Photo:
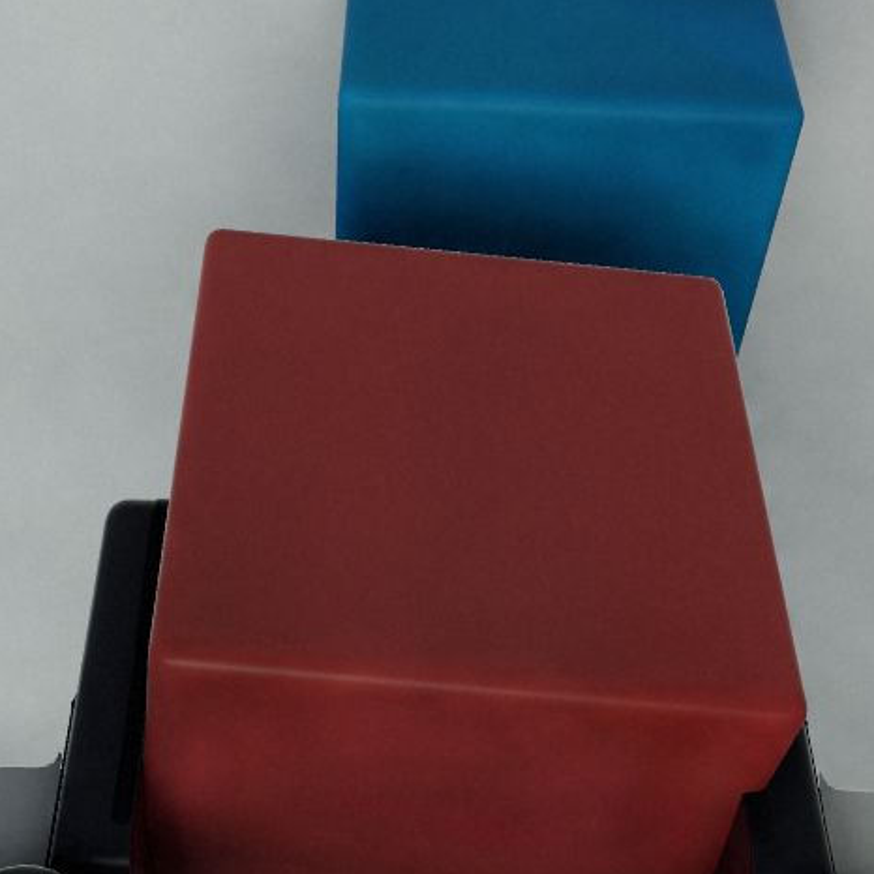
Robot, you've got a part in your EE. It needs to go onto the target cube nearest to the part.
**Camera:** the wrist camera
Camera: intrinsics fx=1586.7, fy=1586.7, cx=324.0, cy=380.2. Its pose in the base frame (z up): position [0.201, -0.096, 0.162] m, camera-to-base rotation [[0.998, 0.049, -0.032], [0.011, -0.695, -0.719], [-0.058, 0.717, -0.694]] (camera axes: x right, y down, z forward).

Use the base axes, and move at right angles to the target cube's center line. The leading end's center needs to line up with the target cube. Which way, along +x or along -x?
+x

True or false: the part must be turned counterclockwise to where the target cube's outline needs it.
True

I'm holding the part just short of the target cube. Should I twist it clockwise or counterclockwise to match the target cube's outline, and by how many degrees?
Counterclockwise, 5 degrees.

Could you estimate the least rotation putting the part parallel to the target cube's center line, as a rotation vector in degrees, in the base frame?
[0, -1, 0]

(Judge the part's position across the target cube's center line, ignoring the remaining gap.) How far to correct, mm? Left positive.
-13.3 mm

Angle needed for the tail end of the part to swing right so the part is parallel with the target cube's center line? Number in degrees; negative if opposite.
-1

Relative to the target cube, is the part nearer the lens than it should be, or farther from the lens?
Nearer

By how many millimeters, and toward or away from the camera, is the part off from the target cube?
2.6 mm toward the camera.

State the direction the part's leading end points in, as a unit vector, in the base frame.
[-0.02, 0.00, -1.00]

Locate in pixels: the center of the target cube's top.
[546, 278]

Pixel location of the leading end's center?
[429, 421]

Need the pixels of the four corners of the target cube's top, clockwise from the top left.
[337, 93], [810, 114], [721, 431], [330, 411]

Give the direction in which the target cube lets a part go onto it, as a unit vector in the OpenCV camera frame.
[0.06, -0.72, 0.69]

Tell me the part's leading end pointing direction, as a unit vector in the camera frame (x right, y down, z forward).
[0.04, -0.72, 0.70]

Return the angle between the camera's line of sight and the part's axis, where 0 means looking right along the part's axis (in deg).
47°

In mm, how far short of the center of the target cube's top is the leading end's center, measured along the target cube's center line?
25.0 mm

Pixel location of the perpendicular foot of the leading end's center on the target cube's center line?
[556, 436]

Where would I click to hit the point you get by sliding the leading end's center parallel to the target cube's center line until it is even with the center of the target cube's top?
[431, 264]
